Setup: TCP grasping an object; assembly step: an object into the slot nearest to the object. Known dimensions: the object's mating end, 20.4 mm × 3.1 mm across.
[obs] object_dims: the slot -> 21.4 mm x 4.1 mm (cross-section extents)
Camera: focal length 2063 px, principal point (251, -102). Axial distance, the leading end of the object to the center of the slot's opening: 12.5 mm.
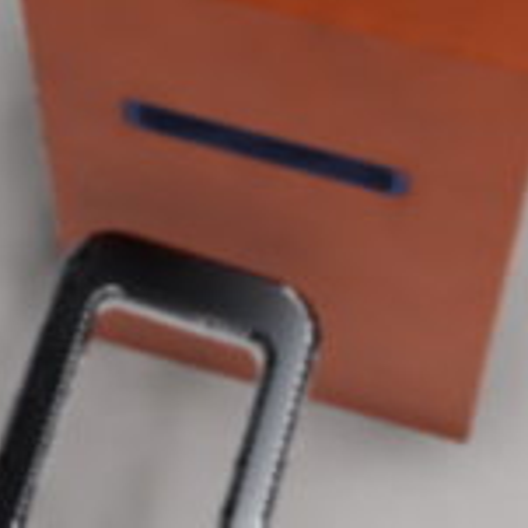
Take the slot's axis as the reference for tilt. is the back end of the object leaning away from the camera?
yes
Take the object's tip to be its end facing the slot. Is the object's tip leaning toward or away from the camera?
It's leaning toward the camera.
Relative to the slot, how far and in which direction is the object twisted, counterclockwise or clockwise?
It's twisted 9° clockwise.
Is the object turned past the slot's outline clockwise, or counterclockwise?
clockwise
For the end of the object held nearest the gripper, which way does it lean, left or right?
right
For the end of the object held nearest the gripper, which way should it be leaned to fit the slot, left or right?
left
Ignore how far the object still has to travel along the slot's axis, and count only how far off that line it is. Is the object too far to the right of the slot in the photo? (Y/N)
N
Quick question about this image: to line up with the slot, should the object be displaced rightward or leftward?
It should be displaced rightward.
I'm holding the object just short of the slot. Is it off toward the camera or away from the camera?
It's off toward the camera.
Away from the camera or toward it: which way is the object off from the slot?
toward
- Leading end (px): (203, 260)
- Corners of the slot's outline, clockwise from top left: (137, 102), (393, 169), (390, 194), (139, 127)
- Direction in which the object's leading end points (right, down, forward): [0.27, -0.81, 0.52]
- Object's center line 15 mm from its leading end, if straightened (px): (141, 443)
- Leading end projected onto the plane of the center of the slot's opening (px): (250, 122)
